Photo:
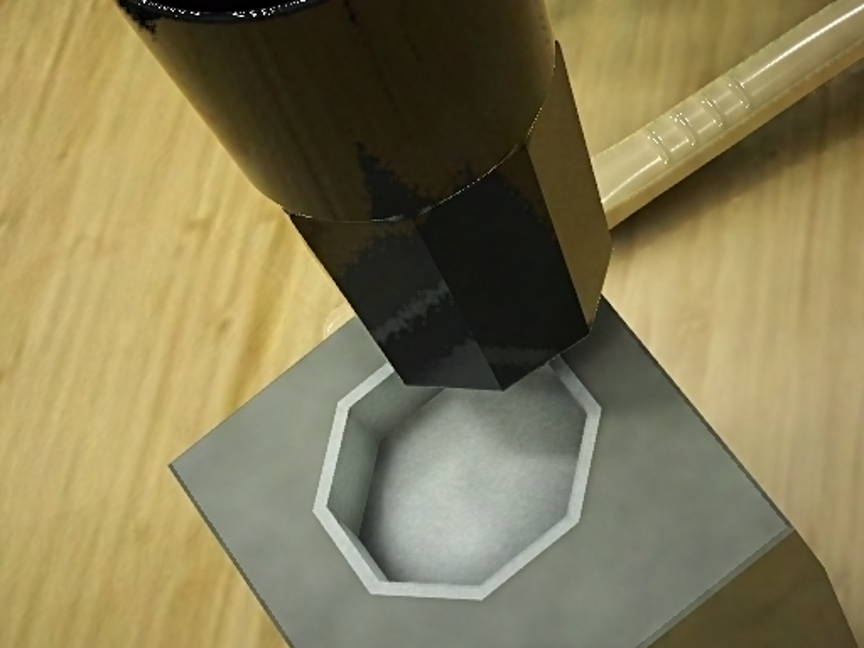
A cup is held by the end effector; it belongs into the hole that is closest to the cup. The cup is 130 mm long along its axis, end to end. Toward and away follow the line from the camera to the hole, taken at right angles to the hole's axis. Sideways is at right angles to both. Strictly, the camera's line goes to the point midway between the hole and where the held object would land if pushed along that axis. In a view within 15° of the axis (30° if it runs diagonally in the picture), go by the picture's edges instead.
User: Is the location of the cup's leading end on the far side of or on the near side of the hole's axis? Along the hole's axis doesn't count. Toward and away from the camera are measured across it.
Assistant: far side
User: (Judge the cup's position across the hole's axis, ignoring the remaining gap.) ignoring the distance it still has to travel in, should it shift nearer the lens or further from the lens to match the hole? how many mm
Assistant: nearer the lens, 20.4 mm
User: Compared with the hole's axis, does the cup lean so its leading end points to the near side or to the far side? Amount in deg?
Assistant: near side, 3 deg
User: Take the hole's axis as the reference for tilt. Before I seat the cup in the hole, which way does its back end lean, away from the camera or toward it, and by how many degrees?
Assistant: Away from the camera, by 3 degrees.
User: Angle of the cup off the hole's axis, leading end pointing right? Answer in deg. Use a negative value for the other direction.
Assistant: -9
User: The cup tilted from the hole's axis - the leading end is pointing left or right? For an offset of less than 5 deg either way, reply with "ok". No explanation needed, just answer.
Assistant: left
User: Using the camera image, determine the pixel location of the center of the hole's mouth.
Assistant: (455, 460)
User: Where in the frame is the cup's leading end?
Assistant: (486, 289)
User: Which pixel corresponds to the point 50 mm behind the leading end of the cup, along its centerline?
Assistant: (414, 136)
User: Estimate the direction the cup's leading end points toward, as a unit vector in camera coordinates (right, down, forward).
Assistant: [0.29, 0.57, 0.77]
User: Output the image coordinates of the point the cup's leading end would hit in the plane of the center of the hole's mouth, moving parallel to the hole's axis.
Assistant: (503, 310)
